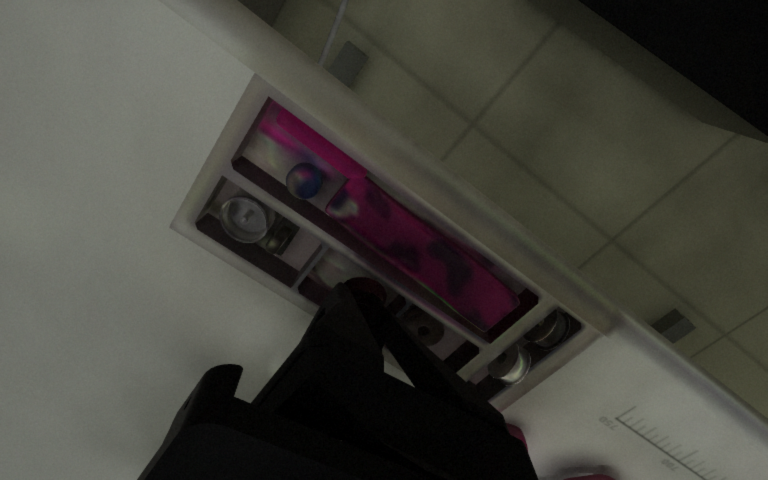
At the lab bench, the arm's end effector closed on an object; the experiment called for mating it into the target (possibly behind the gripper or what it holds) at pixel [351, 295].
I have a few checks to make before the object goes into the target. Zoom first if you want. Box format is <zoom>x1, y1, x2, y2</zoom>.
<zoom>240, 180, 460, 400</zoom>
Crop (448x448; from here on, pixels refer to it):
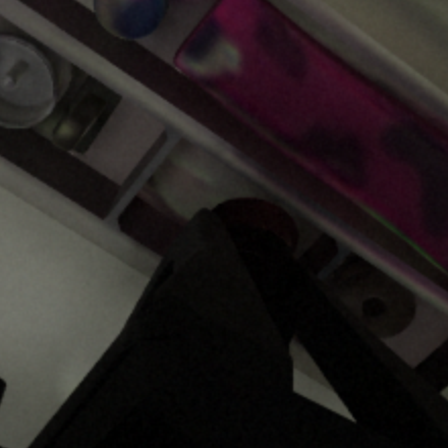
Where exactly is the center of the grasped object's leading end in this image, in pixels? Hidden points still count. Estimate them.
[251, 232]
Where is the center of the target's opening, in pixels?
[227, 235]
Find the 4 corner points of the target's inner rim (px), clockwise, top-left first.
[181, 136], [345, 246], [268, 324], [110, 225]
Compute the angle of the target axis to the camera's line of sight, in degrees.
36
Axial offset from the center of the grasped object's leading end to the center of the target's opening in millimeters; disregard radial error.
5 mm
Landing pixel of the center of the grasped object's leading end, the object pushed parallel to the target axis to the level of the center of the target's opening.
[253, 218]
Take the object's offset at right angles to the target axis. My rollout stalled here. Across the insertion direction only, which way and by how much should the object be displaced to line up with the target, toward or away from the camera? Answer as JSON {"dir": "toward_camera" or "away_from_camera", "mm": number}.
{"dir": "away_from_camera", "mm": 6}
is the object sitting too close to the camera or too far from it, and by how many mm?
too close to the camera, 6 mm
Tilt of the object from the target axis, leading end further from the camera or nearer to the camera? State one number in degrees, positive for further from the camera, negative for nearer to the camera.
-11
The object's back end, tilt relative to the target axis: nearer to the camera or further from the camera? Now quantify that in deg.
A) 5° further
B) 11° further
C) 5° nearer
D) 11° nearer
B
